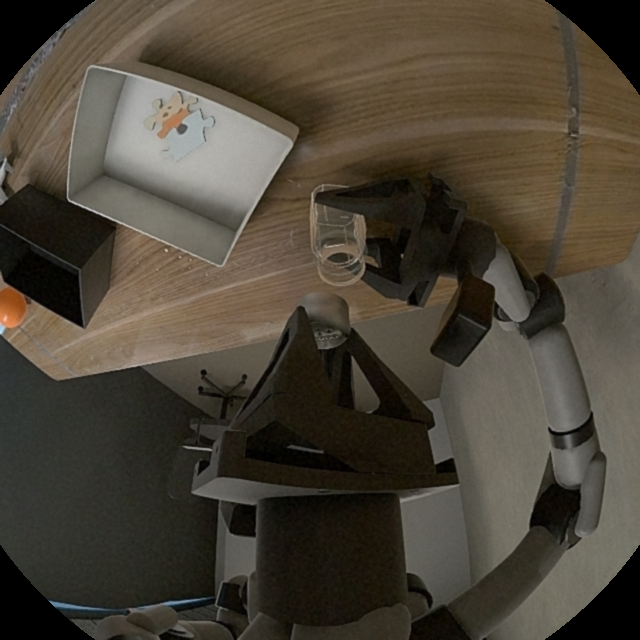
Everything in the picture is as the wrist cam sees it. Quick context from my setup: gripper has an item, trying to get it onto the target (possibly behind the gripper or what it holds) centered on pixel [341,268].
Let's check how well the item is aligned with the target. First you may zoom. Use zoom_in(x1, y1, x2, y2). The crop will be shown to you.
zoom_in(260, 240, 390, 370)
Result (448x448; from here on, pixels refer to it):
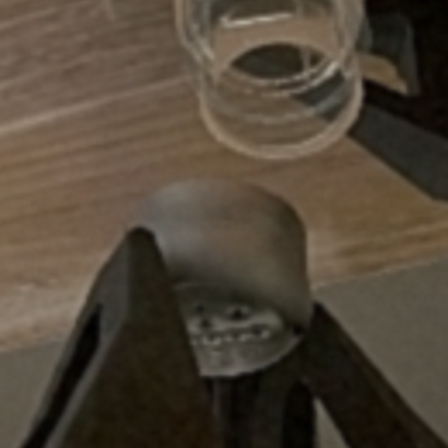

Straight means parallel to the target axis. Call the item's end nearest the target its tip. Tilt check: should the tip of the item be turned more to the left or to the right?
left

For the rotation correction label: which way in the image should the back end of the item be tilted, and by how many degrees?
Right, 3°

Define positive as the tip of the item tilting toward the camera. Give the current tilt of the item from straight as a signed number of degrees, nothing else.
3

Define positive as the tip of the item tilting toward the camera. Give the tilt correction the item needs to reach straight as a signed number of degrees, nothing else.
-3

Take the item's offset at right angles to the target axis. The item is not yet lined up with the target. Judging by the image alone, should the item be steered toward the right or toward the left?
Toward the right

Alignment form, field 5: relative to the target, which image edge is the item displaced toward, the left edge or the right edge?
Left edge

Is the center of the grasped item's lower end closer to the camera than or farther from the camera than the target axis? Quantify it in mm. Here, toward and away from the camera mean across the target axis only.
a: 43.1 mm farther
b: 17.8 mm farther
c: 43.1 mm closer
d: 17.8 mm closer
b

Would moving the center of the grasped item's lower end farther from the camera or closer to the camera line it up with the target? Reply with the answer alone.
closer
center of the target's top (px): (281, 98)
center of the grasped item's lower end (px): (215, 241)
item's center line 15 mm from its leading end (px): (212, 307)
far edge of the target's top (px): (282, 159)
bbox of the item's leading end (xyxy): [124, 177, 306, 295]
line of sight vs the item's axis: 50°
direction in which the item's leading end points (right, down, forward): [0.04, -0.79, 0.62]
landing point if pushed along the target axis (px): (214, 173)
